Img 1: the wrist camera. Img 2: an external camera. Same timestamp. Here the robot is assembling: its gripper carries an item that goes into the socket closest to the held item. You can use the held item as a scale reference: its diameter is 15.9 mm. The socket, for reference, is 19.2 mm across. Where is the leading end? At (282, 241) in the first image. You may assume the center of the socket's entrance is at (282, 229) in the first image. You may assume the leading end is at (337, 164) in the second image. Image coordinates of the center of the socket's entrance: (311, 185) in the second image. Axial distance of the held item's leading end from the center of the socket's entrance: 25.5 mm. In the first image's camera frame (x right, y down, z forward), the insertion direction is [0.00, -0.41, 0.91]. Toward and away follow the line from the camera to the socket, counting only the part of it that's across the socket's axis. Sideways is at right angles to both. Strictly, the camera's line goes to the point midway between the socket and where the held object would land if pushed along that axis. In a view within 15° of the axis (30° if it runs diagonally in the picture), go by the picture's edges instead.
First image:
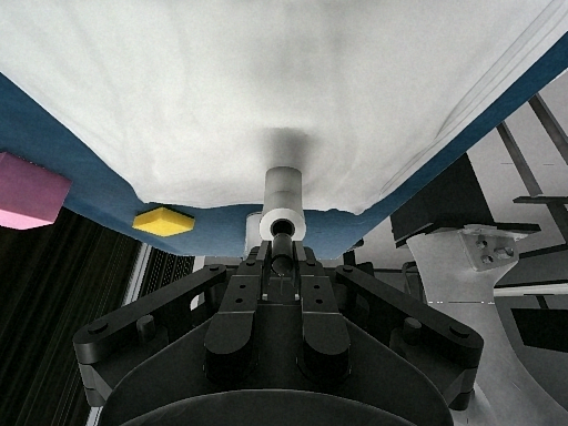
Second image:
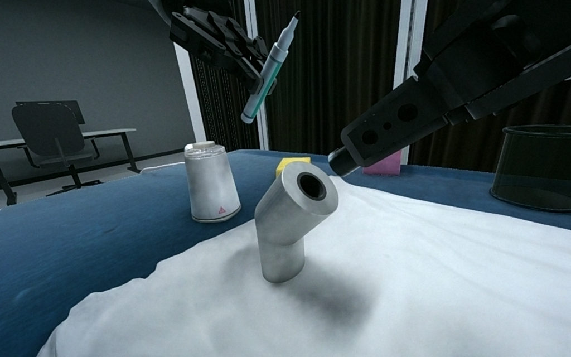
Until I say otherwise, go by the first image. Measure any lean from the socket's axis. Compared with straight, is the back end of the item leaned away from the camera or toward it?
Toward the camera

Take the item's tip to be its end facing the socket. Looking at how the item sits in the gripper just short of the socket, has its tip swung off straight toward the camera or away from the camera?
Its tip has swung 12° away from the camera.

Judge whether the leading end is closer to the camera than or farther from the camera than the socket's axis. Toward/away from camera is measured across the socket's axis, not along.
Closer
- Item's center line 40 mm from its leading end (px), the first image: (281, 262)
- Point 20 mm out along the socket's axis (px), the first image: (282, 240)
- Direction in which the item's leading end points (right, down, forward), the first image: [0.00, -0.21, 0.98]
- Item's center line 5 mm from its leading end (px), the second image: (343, 160)
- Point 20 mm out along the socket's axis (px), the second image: (329, 167)
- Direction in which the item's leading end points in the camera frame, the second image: [-0.58, 0.42, 0.70]
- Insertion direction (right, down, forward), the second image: [-0.45, 0.59, 0.67]
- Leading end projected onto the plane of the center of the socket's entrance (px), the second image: (314, 188)
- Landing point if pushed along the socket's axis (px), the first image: (282, 227)

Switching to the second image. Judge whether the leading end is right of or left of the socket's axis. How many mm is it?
Right, 2.4 mm

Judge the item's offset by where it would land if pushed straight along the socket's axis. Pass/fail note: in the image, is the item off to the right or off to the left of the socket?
Off to the right
